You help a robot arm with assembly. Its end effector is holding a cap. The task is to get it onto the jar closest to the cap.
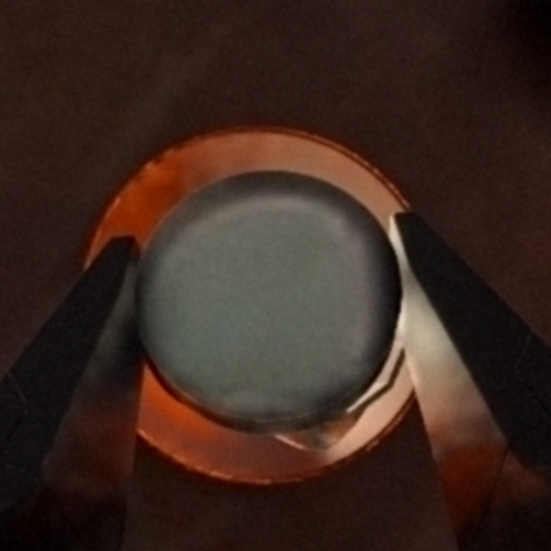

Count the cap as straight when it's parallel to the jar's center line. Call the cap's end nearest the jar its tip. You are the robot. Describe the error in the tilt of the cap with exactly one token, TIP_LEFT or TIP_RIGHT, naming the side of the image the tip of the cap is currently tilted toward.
TIP_RIGHT

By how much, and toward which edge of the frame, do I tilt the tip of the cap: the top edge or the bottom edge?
17° toward the top edge

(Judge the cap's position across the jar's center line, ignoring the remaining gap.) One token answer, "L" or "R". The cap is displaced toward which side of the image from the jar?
L

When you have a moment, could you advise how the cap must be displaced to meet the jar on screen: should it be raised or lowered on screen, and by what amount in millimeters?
Lowered, 1.8 mm

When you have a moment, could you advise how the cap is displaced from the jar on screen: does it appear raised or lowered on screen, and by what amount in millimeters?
Raised, 1.8 mm
